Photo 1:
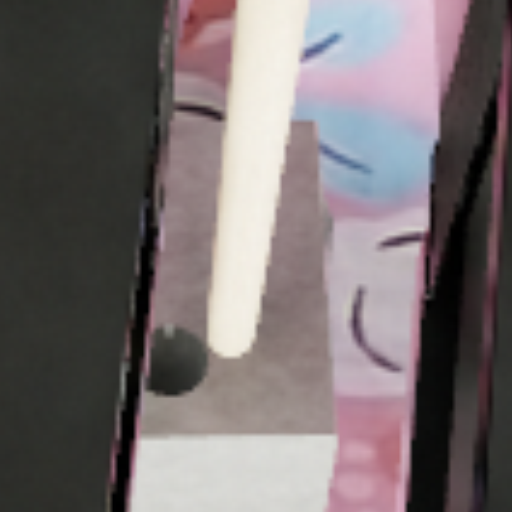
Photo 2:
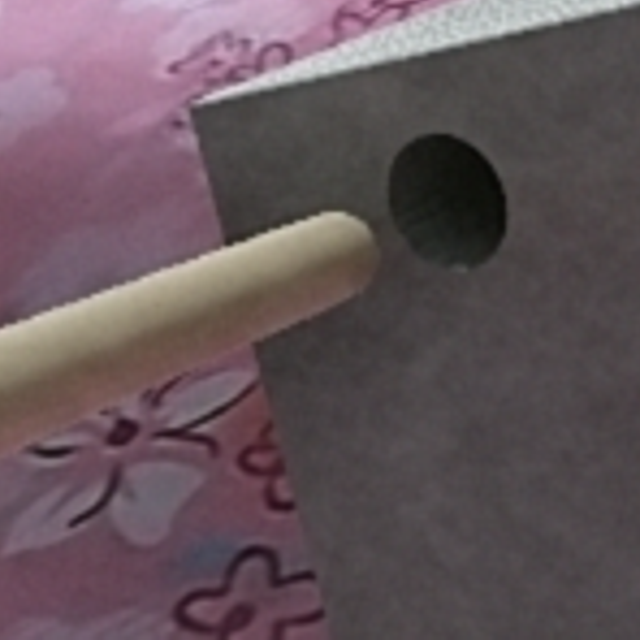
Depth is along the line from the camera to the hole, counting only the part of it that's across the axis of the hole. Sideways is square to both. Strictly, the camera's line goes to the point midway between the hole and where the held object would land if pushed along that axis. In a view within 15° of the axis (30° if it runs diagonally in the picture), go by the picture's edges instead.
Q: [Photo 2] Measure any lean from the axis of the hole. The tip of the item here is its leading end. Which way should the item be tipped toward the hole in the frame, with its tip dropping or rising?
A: rising

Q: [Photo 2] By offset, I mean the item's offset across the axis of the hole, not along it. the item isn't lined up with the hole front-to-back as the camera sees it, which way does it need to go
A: forward, toward the camera

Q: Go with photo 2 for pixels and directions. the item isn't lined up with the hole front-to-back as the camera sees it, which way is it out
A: back, away from the camera

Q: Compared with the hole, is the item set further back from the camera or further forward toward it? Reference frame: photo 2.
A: Further back
